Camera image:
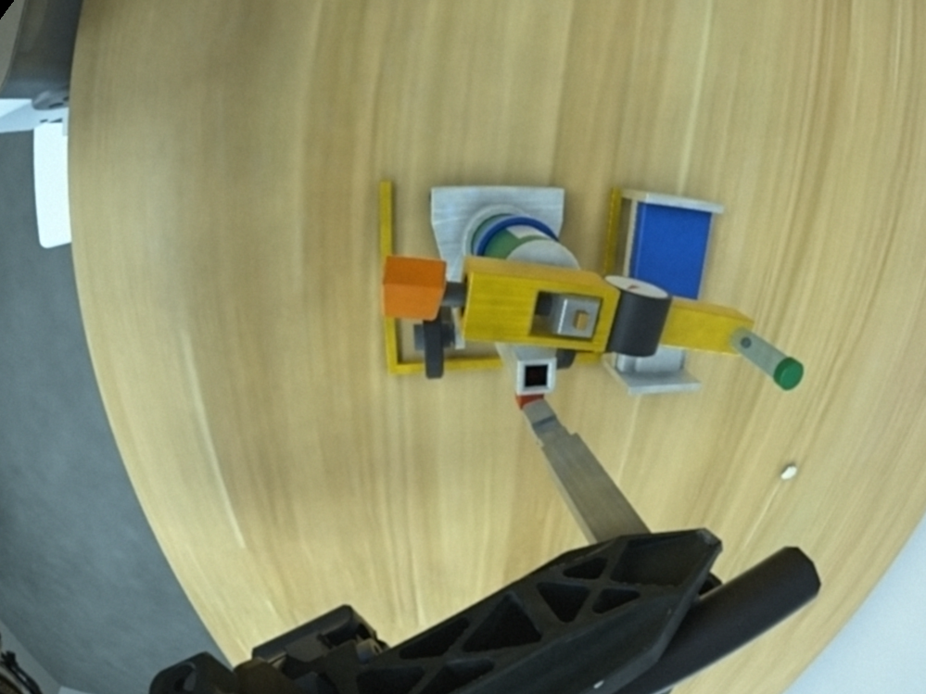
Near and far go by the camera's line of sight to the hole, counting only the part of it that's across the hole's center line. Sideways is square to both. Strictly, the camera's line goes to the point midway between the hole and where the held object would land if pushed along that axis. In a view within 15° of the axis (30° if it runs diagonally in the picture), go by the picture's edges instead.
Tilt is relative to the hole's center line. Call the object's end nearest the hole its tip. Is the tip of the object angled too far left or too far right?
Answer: Too far left

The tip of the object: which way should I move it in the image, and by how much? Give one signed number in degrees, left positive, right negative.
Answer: -4°

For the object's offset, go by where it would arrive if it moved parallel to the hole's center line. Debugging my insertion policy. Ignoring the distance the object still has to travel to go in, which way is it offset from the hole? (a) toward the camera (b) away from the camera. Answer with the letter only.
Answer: b

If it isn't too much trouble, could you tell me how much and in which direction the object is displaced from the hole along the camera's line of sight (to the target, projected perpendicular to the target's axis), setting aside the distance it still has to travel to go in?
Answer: 2.0 mm away from the camera

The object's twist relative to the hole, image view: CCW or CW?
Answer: CCW

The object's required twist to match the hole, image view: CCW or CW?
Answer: CW

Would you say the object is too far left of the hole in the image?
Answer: Yes
